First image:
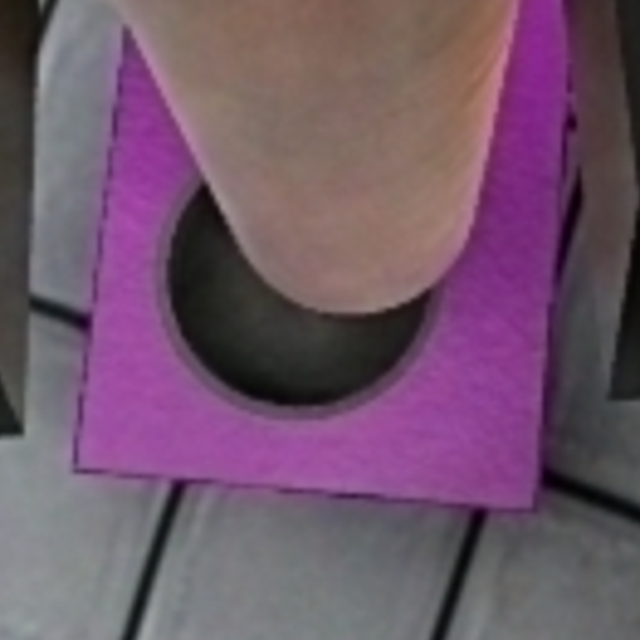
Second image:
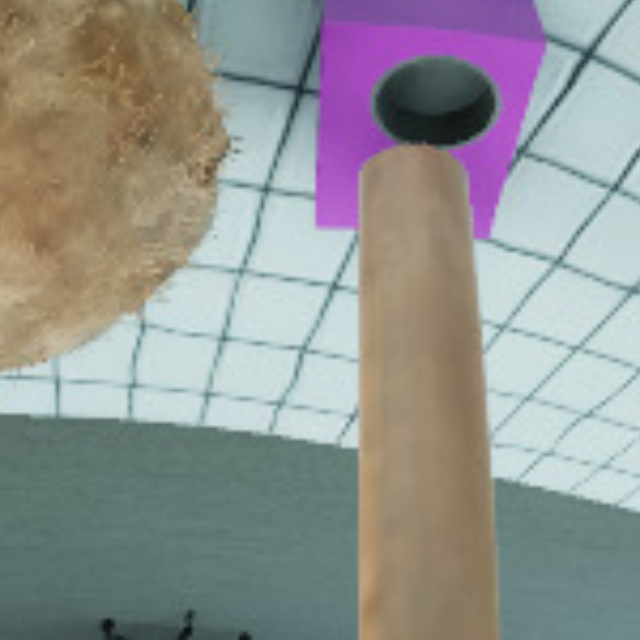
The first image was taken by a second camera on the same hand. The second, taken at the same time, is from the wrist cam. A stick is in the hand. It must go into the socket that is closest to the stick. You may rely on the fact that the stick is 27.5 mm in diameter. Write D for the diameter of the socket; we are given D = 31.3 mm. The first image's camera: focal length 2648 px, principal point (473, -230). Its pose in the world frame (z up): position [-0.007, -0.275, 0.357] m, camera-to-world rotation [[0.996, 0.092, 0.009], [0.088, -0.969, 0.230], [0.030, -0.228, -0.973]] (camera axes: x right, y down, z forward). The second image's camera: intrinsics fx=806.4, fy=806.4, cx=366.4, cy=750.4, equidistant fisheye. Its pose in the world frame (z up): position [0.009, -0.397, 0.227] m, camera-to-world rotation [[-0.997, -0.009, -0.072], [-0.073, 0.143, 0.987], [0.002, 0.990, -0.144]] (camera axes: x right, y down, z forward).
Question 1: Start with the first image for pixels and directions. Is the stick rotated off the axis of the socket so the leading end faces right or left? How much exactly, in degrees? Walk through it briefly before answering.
Leading end at (352, 189)
50 mm back along its center line: (343, 116)
If it were straight, that would be at (344, 149)
The difference has a component of 2.1 px left
At about 10.83 px/mm, that's 2.1 / 10.83 = 0.2 mm
Its back end leans asin(0.2 / 50) = 0° that way
Final answer: 0°

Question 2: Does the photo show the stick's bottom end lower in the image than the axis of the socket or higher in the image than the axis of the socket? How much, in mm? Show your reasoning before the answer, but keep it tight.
Leading end at (352, 189), socket at (299, 271)
Gap along the axis ≈ 23.6 mm
Pushed straight in, it lands at (355, 203)
Its miss has a component of 67.7 px up in the image
Scale that way ≈ 8.52 px/mm
Offset = 67.7 / 8.52 = 7.9 mm
Final answer: higher, 7.9 mm

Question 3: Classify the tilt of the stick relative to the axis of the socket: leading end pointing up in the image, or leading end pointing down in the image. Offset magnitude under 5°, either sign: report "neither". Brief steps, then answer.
Leading end at (352, 189)
50 mm back along its center line: (343, 116)
If it were straight, that would be at (344, 149)
The difference has a component of 33.0 px up in the image
At about 10.87 px/mm, that's 33.0 / 10.87 = 3.0 mm
Its back end leans asin(3.0 / 50) = 3° that way, so its leading end points down in the image
Final answer: neither
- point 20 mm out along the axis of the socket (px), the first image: (293, 263)
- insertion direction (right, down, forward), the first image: [-0.03, 0.23, 0.97]
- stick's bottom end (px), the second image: (413, 178)
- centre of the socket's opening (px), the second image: (435, 105)
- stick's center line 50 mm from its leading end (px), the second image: (420, 330)
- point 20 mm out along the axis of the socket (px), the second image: (439, 148)
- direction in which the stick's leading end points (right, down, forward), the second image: [-0.01, -1.00, 0.08]
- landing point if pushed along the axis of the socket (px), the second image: (410, 126)

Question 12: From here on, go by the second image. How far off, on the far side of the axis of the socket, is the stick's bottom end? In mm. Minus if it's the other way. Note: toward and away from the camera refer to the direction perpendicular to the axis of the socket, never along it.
7.3

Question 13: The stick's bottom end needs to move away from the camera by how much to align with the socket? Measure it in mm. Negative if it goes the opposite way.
-7.3
